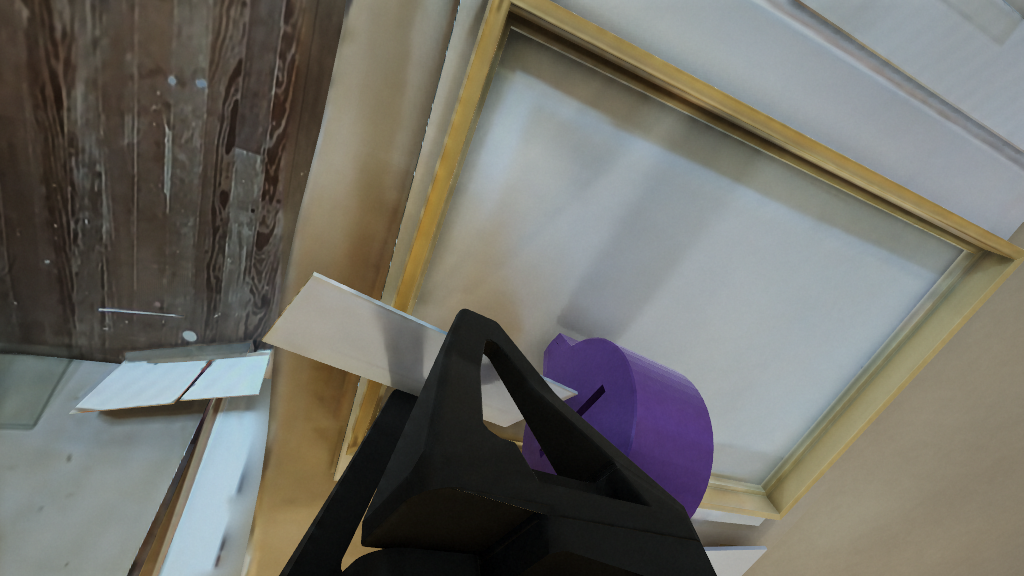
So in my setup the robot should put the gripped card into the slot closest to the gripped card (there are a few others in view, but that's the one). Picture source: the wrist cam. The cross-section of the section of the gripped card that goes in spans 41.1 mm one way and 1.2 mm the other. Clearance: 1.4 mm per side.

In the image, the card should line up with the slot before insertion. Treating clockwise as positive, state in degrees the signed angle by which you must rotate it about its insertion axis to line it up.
-17.0°
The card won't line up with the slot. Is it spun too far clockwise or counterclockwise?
It's spun 17.0° too far clockwise.
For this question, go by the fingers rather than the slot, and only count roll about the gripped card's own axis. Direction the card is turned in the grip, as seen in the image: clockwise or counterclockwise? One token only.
clockwise
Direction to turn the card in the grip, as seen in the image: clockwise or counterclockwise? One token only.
counterclockwise
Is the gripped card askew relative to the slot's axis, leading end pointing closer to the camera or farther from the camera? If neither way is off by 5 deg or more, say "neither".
farther
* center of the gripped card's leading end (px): (539, 410)
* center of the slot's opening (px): (570, 423)
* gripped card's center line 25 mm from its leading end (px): (488, 390)
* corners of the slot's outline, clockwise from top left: (602, 383), (605, 391), (540, 458), (539, 450)
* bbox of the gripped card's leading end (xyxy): [505, 391, 578, 427]
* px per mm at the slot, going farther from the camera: 1.4
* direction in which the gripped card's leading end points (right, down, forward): [0.76, 0.43, 0.49]
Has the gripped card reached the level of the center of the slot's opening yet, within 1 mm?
no
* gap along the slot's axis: 14 mm
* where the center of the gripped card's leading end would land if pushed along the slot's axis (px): (569, 421)
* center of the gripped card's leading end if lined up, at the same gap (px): (539, 412)
